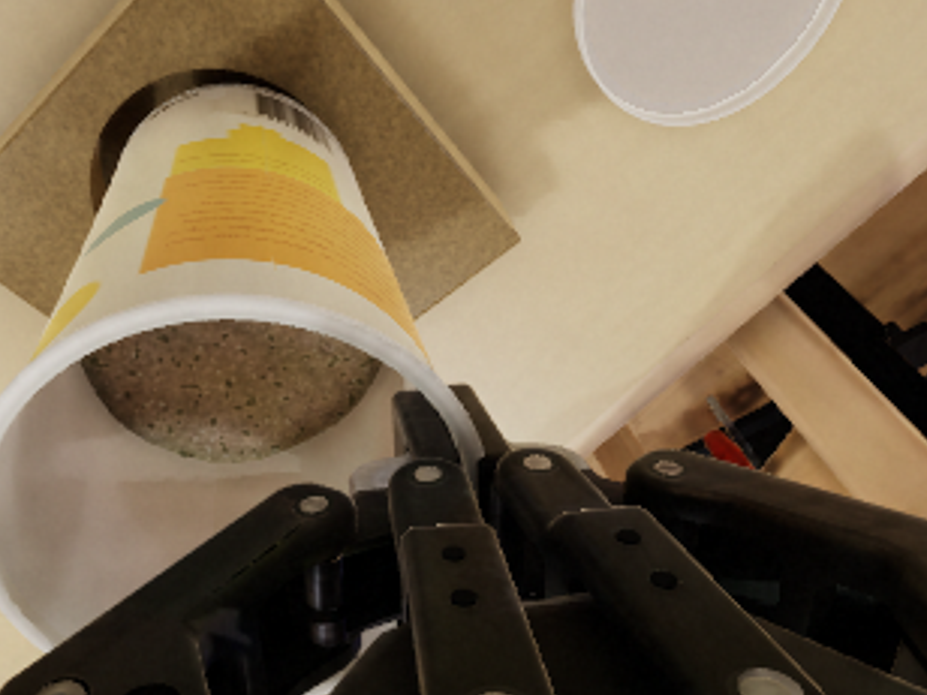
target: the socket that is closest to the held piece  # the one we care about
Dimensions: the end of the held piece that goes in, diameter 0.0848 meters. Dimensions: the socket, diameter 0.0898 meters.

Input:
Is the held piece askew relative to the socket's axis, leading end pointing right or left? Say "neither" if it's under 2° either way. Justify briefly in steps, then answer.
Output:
Leading end at (238, 212)
50 mm back along its center line: (238, 267)
If it were straight, that would be at (239, 287)
The difference has a component of 0.9 px left
At about 3.4 px/mm, that's 0.9 / 3.4 = 0.3 mm
Its back end leans asin(0.3 / 50) = 0° that way
Answer: neither
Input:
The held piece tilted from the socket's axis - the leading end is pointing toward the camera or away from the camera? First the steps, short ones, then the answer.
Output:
If it were straight, the held piece would be seen about 26° from end-on
It's seen about 18° from end-on
Its back end leans 26 - 18 = 8° toward the camera, so its leading end points away from the camera
Answer: away
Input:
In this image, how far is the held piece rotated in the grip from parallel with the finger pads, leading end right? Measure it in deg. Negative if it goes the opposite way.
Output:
0
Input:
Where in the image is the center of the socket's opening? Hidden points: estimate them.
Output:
(221, 201)
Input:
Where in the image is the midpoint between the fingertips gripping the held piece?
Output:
(429, 426)
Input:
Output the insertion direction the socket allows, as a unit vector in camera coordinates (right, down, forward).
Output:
[-0.09, -0.64, 0.76]
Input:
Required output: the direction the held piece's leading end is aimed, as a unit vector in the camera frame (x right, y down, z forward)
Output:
[-0.09, -0.53, 0.84]
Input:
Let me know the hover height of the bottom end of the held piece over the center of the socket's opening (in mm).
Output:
5.7
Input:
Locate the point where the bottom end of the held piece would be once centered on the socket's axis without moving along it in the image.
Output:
(221, 208)
